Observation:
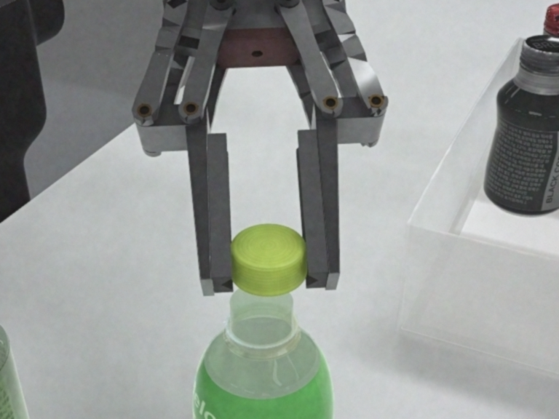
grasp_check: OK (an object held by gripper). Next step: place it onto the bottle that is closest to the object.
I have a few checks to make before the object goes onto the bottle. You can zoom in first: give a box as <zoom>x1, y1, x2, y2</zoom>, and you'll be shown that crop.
<zoom>220, 190, 380, 350</zoom>
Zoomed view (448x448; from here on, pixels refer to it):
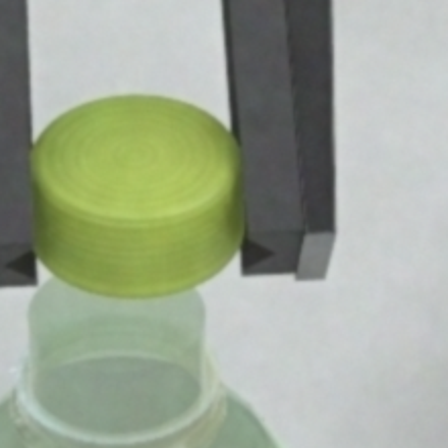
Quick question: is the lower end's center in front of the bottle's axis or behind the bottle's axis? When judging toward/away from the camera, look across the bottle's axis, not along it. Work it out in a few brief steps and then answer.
Lower end at (136, 226), bottle at (116, 313)
Gap along the axis ≈ 14.2 mm
Pushed straight on, it lands at (137, 305)
Its miss has a component of 7.8 px away from the viewer
Scale that way ≈ 4.41 px/mm
Offset = 7.8 / 4.41 = 1.8 mm
So: behind
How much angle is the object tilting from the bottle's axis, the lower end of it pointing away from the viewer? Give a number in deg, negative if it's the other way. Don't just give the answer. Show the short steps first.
Lower end at (136, 226)
10 mm back along its center line: (135, 171)
If it were straight, that would be at (135, 168)
The difference has a component of 2.4 px toward the viewer
At about 4.22 px/mm, that's 2.4 / 4.22 = 0.6 mm
Its tail end leans asin(0.6 / 10) = 3° that way, so its lower end points away from the viewer
So: 3
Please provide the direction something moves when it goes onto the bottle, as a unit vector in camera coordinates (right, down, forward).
[0.00, 0.84, 0.54]
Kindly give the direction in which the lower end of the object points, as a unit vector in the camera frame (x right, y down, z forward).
[0.01, 0.81, 0.59]
